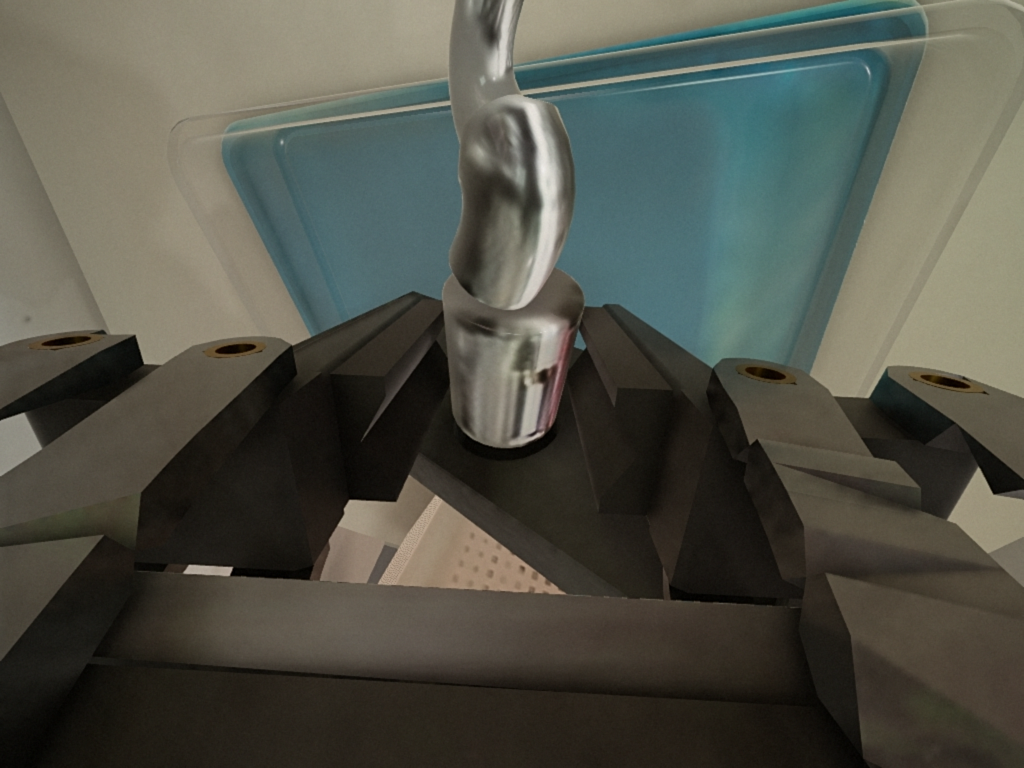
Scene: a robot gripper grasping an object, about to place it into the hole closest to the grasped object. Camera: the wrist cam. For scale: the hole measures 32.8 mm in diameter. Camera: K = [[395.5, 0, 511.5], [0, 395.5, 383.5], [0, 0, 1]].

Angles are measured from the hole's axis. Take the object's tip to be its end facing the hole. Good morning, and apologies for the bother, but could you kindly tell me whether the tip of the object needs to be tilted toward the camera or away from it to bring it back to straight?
Toward
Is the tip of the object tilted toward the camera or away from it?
away
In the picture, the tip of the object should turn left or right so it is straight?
right
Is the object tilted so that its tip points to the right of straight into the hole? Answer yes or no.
no
